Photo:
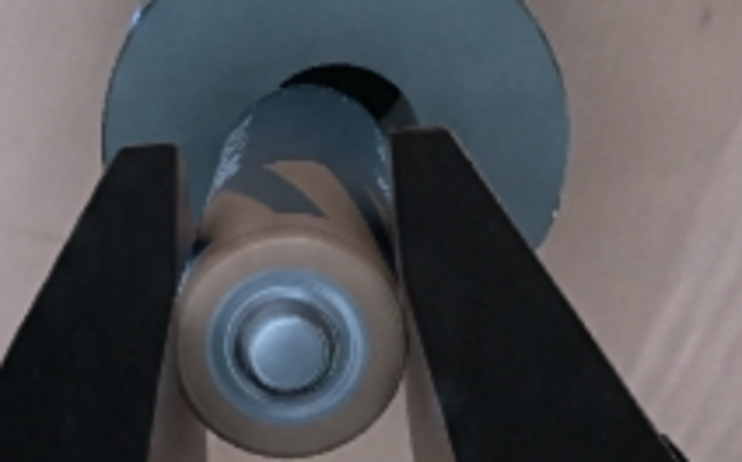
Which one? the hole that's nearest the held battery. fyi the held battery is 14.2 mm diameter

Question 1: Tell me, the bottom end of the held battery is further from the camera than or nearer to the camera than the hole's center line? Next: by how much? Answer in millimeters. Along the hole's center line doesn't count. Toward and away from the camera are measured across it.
nearer, 0.2 mm

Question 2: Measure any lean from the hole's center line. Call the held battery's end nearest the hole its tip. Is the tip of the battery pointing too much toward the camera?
No

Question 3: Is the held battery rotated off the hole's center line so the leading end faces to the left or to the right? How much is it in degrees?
right, 1°

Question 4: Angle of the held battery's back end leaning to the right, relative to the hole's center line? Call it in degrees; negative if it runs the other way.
-1
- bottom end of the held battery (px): (305, 166)
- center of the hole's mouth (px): (337, 146)
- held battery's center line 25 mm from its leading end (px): (298, 242)
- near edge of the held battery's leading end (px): (304, 83)
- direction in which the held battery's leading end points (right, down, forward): [-0.01, -0.14, 0.99]
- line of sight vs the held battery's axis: 13°
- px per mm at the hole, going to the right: 11.4
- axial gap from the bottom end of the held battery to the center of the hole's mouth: 6.1 mm
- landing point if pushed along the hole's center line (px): (306, 145)
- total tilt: 5°
